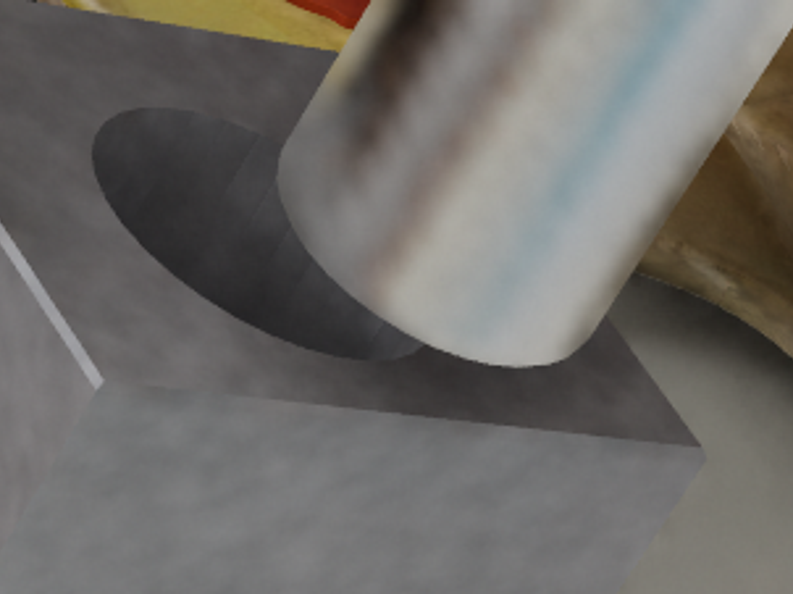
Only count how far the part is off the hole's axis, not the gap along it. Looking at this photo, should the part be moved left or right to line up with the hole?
It should be moved left.
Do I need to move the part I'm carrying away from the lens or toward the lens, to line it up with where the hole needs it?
I need to move it away from the lens.
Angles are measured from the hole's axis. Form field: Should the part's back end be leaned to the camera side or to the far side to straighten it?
The back end should be leaned 2° to the far side.
